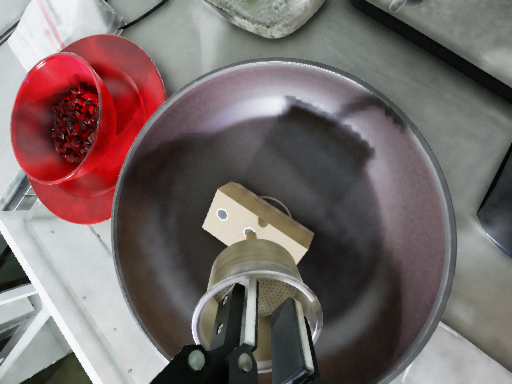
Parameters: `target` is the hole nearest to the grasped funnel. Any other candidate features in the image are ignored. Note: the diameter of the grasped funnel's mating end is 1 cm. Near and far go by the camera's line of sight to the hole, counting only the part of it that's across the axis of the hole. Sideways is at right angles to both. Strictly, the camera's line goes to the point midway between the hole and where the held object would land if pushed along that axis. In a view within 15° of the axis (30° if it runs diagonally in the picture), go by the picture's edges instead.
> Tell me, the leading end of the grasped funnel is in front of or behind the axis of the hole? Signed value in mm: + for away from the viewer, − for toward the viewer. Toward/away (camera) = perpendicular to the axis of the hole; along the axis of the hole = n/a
-6.5
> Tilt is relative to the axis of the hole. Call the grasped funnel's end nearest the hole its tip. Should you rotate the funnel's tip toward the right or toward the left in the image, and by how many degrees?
Toward the right, 20°
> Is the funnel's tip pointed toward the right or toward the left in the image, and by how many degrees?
Toward the left, 20°
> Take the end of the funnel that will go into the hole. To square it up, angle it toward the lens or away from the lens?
Toward the lens
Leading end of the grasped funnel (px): [251, 235]
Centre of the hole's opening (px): [249, 233]
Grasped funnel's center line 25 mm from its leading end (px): [252, 250]
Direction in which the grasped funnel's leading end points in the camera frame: [-0.06, -0.31, 0.95]
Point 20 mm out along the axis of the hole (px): [240, 244]
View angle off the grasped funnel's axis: 29°
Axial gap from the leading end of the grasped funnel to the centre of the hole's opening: 8.9 mm
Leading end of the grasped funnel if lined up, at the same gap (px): [245, 238]
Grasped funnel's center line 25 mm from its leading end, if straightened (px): [238, 250]
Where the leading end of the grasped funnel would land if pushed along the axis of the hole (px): [255, 231]
